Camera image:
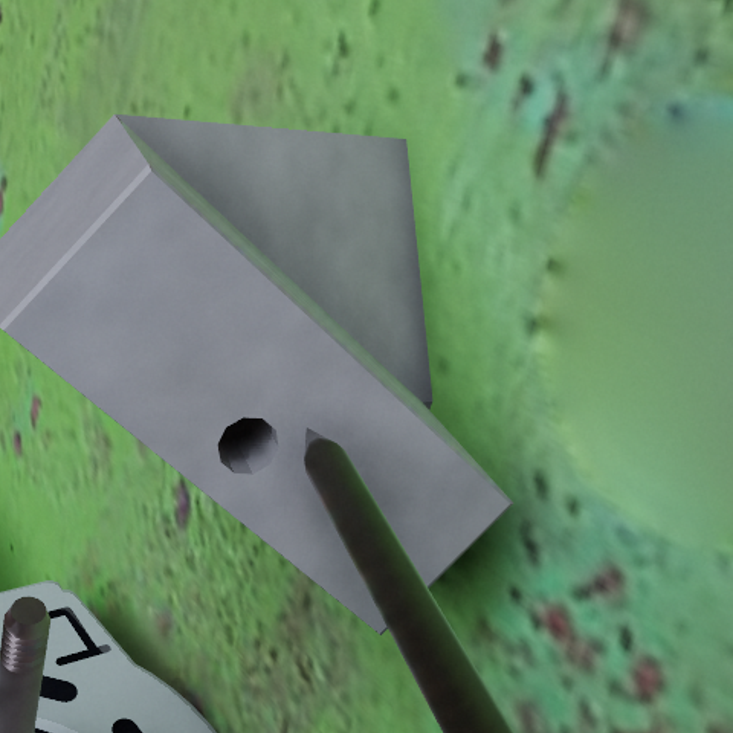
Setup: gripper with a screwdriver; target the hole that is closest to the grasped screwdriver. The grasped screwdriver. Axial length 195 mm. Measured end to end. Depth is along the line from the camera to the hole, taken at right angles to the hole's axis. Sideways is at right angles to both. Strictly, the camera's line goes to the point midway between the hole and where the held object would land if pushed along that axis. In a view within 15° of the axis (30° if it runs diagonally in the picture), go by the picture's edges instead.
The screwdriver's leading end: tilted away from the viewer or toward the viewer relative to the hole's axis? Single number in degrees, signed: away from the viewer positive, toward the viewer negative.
-5.4
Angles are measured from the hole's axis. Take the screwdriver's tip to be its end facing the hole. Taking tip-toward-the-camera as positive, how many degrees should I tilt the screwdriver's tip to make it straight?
-5.4 degrees
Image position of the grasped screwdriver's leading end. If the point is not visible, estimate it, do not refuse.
(306, 427)
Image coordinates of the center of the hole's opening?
(248, 446)
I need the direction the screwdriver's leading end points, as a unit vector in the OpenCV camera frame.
[-0.24, -0.44, 0.87]
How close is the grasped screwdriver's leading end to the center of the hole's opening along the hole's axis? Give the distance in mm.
4.7 mm
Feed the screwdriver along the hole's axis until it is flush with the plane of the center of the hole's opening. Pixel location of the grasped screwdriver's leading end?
(298, 415)
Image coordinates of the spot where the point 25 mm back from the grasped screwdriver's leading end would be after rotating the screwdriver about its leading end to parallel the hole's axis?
(355, 503)
